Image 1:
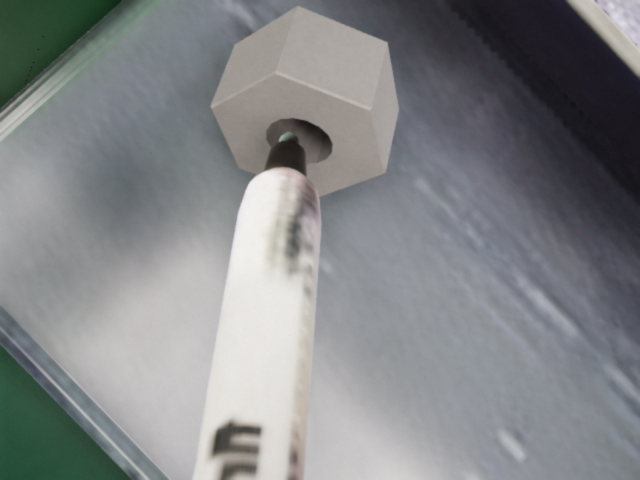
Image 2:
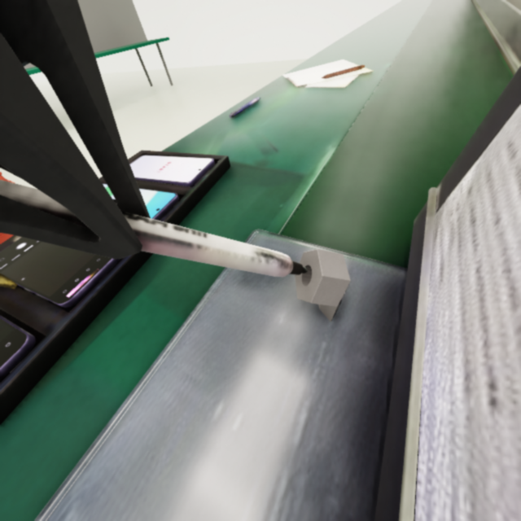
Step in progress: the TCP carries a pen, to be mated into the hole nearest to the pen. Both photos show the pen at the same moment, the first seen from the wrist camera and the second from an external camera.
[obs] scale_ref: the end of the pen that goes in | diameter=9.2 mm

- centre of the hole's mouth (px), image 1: (299, 141)
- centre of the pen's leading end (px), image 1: (289, 135)
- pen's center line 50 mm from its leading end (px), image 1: (267, 322)
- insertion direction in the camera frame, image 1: [0.21, -0.83, 0.52]
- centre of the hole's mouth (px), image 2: (306, 275)
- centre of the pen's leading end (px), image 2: (306, 270)
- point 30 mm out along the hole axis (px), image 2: (266, 268)
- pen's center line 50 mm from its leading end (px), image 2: (241, 256)
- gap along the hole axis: 1 mm
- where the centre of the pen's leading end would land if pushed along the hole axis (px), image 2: (307, 271)
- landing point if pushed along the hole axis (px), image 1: (290, 133)
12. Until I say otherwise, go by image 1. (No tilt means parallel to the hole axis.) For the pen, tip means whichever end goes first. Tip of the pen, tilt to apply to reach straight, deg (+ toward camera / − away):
12°
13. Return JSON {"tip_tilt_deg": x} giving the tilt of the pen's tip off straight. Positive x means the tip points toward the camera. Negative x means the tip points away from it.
{"tip_tilt_deg": -12}
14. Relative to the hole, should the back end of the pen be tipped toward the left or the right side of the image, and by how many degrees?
Toward the left side, 7 degrees
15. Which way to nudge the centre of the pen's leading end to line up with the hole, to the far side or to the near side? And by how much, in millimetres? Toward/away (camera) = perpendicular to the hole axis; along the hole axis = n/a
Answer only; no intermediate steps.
far side, 2 mm
